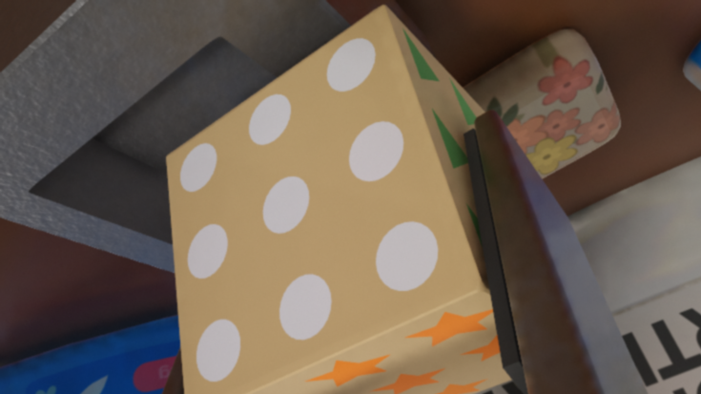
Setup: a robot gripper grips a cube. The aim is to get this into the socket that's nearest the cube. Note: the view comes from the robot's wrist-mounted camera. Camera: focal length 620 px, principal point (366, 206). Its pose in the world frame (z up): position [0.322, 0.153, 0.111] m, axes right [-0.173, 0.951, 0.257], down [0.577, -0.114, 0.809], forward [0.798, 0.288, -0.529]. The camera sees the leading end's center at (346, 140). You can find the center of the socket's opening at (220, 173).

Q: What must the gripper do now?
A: Tilt the cube's back end 2.1° to the right and 2.2° nearer to the camera, pivoting on its leading end. Move the cube 29.6 mm to the left and 10.6 mm further from the camera. Then guide it straight in.
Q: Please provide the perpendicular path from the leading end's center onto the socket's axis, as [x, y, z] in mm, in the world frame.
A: [16.6, -26.7, 0.0]
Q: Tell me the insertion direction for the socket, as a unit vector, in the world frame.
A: [0.00, 0.00, -1.00]
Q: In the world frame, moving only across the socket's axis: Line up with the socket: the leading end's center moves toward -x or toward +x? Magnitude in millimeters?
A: +x, 16.6 mm
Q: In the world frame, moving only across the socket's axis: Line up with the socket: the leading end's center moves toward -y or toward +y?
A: -y
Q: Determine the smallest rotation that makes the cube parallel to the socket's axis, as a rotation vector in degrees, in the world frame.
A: [-2, -3, 0]
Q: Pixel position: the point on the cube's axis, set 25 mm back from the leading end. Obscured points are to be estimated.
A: (372, 238)
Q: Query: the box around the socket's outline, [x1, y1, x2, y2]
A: [26, 34, 384, 262]
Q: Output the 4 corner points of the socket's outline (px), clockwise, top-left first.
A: (26, 191), (219, 34), (384, 158), (221, 262)
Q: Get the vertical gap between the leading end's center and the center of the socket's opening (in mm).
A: 7.1 mm
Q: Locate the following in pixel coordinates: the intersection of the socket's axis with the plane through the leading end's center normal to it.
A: (224, 198)
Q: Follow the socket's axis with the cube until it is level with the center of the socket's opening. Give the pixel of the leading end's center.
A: (338, 117)
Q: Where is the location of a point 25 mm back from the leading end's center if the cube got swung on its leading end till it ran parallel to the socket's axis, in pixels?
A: (376, 234)
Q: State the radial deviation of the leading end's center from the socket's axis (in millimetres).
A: 31.4 mm
